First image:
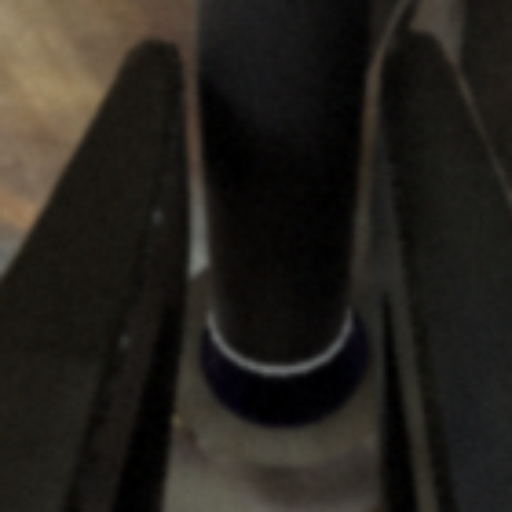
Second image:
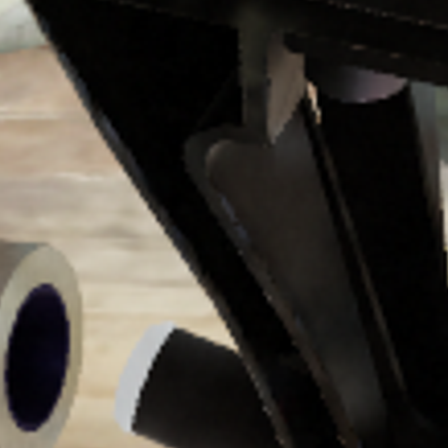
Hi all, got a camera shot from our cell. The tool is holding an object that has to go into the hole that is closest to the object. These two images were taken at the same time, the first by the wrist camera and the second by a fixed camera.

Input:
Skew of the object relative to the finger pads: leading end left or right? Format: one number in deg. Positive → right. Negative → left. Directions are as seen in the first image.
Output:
0
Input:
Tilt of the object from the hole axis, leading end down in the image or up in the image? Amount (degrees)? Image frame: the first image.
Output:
16 deg down
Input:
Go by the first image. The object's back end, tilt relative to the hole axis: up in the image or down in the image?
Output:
up
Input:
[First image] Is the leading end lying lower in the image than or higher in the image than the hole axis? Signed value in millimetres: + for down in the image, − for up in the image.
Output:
0.6
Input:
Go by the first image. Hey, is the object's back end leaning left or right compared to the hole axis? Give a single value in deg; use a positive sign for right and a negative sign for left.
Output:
4
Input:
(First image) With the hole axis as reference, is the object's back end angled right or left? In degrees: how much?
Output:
4 deg right
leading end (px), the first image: (279, 329)
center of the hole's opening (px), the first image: (284, 351)
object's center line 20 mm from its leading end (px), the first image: (280, 210)
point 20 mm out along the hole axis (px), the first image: (270, 299)
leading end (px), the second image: (127, 369)
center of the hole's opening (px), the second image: (38, 358)
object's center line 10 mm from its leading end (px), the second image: (209, 402)
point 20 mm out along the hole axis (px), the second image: (202, 381)
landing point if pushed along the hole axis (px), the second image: (36, 356)
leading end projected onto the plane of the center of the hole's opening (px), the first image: (286, 356)
